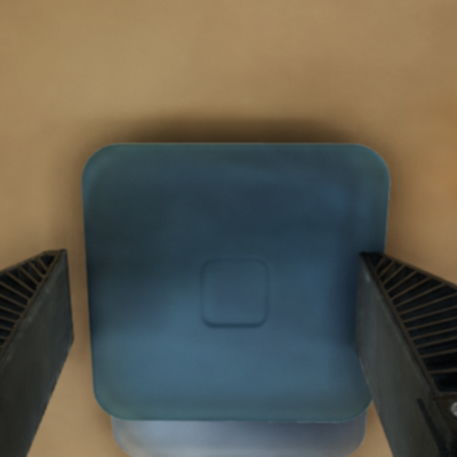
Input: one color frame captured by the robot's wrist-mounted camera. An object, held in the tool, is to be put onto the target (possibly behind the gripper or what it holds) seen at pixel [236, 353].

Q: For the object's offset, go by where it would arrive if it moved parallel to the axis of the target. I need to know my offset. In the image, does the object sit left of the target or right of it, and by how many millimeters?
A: Left of it, 0.8 mm
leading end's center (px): (234, 288)

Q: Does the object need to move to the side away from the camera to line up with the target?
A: Yes

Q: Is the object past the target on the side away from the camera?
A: No

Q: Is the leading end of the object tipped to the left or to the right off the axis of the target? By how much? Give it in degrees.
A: 1° left
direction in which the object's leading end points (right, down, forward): [0.01, -0.27, 0.96]
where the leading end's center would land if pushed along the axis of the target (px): (234, 279)

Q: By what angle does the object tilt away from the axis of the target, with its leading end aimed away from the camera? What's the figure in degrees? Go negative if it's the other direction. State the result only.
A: 5

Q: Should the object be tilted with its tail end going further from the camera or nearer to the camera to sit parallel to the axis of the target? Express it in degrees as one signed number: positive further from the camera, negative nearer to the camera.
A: 5
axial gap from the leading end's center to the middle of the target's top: 0.0057 m

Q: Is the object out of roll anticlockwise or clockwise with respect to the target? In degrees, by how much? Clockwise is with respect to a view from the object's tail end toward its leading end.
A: 1° clockwise

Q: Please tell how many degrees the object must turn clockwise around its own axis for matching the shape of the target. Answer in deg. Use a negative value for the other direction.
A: -1
